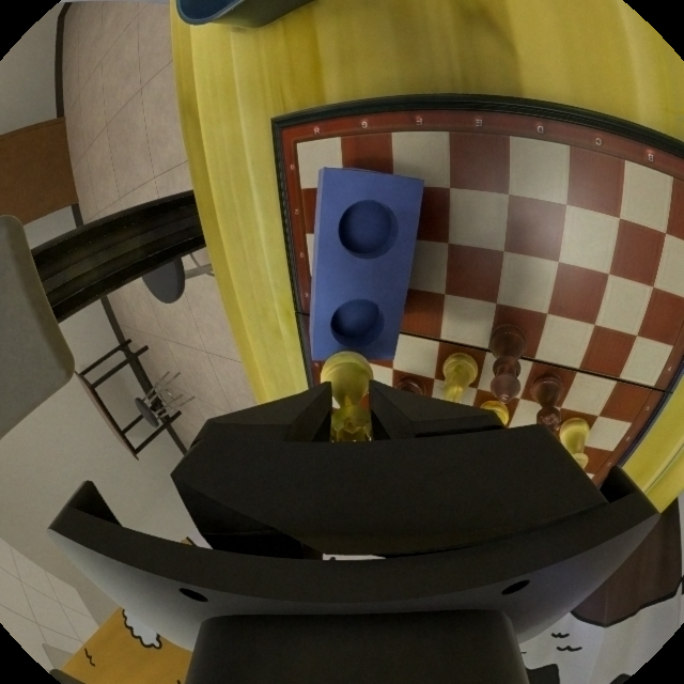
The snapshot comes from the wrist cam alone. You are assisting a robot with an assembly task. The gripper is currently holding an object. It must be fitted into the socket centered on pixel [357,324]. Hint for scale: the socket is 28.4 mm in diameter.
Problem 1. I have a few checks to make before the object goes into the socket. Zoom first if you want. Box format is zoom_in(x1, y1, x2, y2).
zoom_in(230, 260, 440, 470)
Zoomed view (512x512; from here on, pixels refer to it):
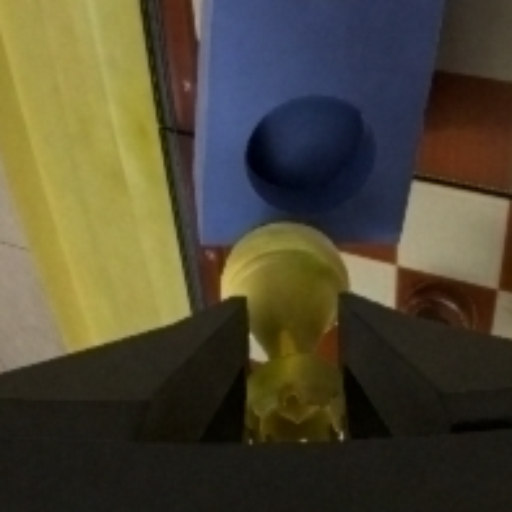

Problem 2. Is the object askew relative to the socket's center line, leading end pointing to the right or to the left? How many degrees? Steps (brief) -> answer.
Leading end at (283, 267)
30 mm back along its center line: (293, 374)
If it were straight, that would be at (310, 368)
The difference has a component of 18.4 px to the left
At about 5.86 px/mm, that's 18.4 / 5.86 = 3.1 mm
Its rear end leans asin(3.1 / 30) = 6° that way, so its leading end points to the right
Answer: 6° right

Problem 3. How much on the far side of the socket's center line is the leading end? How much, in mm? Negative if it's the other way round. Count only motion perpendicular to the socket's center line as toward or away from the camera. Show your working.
Leading end at (283, 267), socket at (311, 157)
Gap along the axis ≈ 17.0 mm
Pushed straight in, it lands at (271, 223)
Its miss has a component of 50.8 px further from the camera
Scale that way ≈ 3.97 px/mm
Offset = 50.8 / 3.97 = 12.8 mm
Answer: +12.8
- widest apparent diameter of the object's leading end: 116 px
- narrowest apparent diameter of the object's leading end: 91 px
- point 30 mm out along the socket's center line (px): (342, 232)
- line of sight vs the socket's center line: 29°
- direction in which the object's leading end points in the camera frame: [-0.04, -0.54, 0.84]
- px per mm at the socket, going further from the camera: 4.1
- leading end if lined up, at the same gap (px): (327, 196)
